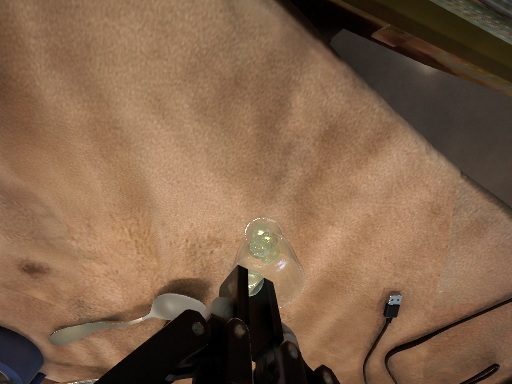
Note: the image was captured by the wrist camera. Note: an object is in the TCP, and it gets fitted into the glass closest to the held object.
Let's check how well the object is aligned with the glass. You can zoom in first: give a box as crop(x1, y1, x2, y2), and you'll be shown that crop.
crop(150, 160, 330, 340)
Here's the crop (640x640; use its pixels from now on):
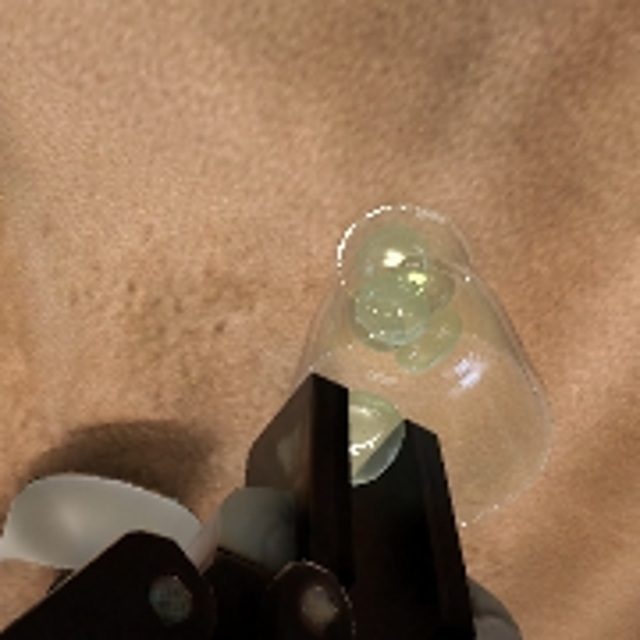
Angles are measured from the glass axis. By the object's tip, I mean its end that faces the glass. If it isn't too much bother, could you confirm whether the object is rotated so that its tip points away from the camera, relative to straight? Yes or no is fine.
Yes
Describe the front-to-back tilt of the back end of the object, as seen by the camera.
Leaning toward the camera
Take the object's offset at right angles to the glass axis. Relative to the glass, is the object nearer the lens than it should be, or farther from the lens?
Nearer
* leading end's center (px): (351, 423)
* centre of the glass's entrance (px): (416, 439)
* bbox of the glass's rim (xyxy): [288, 336, 545, 529]
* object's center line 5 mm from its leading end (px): (351, 444)
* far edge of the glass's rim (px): (417, 529)
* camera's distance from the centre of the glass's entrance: 15.6 cm
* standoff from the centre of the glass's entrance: 4.1 mm
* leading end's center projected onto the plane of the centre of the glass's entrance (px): (352, 406)
